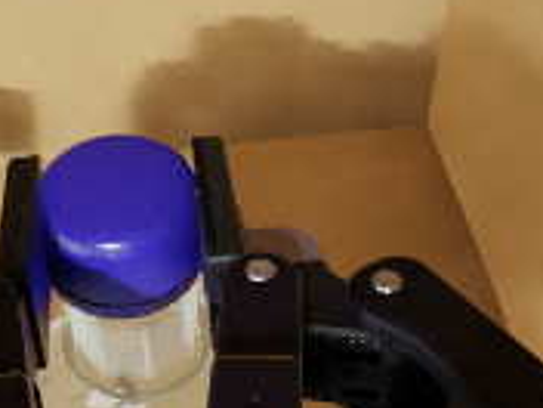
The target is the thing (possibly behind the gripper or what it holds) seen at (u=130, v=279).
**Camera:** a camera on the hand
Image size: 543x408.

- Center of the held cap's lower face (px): (124, 255)
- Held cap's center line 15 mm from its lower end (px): (117, 201)
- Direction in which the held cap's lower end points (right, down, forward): [0.05, 0.73, 0.68]
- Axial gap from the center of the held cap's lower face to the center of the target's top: 1.9 mm
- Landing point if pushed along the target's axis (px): (125, 262)

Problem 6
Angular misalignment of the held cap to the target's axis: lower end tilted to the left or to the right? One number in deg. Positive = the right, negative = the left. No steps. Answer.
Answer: 0

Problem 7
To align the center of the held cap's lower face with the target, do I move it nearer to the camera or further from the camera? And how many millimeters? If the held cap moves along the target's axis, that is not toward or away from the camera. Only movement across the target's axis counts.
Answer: 4.5 mm nearer

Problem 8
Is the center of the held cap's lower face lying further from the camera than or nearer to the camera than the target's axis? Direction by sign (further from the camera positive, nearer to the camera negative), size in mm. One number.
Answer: +4.5
